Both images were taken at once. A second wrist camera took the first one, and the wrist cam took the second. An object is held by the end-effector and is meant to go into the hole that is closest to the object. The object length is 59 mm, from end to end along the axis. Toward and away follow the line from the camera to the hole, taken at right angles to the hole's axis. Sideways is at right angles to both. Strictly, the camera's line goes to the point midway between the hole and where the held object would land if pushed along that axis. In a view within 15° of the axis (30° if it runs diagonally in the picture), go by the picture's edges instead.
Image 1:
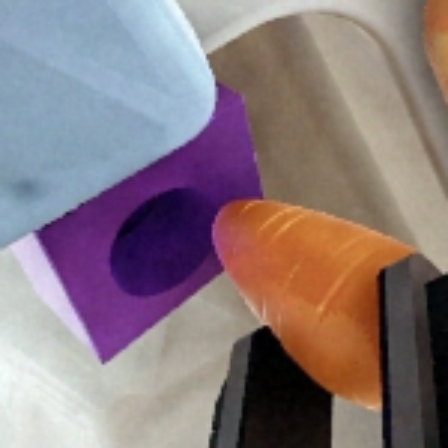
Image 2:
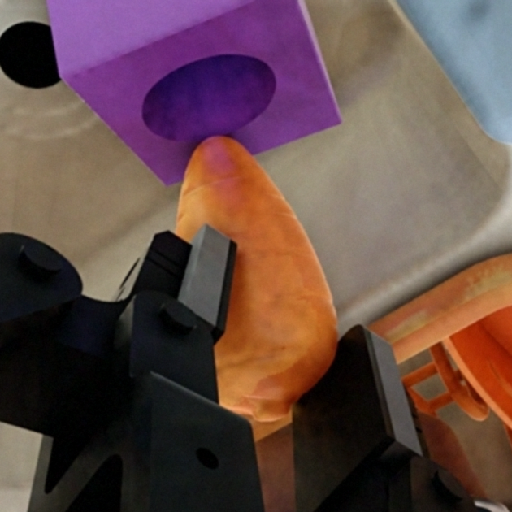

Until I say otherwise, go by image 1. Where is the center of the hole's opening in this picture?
[167, 242]
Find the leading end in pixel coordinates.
[221, 217]
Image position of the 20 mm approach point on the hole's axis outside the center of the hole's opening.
[228, 292]
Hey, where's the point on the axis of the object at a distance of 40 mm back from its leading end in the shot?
[362, 313]
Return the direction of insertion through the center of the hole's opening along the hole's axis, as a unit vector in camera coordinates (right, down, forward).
[-0.70, -0.43, 0.57]
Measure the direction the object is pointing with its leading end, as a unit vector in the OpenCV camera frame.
[-0.75, -0.42, 0.51]
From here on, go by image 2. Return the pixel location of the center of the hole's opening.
[210, 101]
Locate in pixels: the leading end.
[216, 139]
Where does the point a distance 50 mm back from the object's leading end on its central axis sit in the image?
[266, 372]
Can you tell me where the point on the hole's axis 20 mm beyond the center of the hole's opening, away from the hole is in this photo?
[232, 192]
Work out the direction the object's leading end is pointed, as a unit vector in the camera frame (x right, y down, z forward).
[-0.19, -0.94, 0.27]
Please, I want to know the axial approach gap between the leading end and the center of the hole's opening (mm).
0.3 mm
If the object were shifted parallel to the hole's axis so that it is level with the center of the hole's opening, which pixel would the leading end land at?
[216, 138]
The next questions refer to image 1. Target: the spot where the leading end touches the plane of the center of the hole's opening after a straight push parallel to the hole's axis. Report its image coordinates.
[220, 216]
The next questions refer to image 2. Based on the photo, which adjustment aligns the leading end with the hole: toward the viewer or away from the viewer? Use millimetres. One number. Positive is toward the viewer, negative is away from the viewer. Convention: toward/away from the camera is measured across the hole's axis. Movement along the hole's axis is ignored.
+13.9
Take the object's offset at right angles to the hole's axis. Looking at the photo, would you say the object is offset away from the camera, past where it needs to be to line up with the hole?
Yes
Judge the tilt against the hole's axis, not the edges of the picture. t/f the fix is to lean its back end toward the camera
true
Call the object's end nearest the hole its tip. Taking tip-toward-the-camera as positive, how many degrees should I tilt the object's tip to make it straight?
-4 degrees
